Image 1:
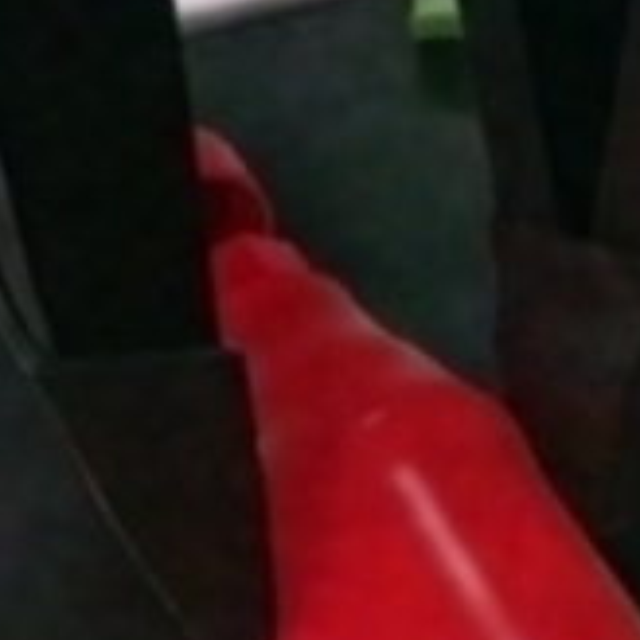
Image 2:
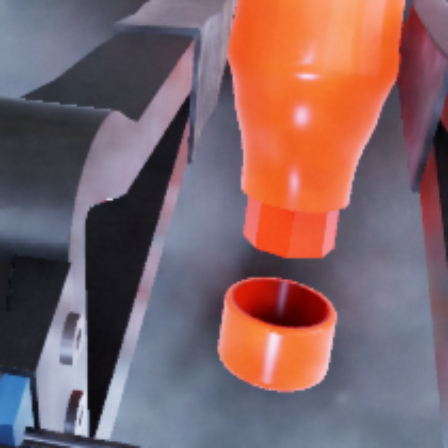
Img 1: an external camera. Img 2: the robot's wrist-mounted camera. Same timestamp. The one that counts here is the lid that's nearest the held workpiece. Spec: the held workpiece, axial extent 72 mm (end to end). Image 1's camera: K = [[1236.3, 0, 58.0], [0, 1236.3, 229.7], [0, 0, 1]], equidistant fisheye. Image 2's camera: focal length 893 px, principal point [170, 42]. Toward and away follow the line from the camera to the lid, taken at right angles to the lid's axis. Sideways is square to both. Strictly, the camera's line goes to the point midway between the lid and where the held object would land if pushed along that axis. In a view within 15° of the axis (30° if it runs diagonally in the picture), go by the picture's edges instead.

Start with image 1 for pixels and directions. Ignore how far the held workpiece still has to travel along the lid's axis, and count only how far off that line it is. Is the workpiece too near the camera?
Yes

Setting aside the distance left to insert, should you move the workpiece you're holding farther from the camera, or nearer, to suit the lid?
Farther

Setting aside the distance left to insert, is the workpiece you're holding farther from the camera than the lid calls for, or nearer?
Nearer

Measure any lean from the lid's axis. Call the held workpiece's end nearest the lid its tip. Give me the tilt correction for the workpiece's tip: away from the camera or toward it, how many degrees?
Away from the camera, 2°

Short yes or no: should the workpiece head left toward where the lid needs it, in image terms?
Yes

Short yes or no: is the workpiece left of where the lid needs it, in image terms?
No
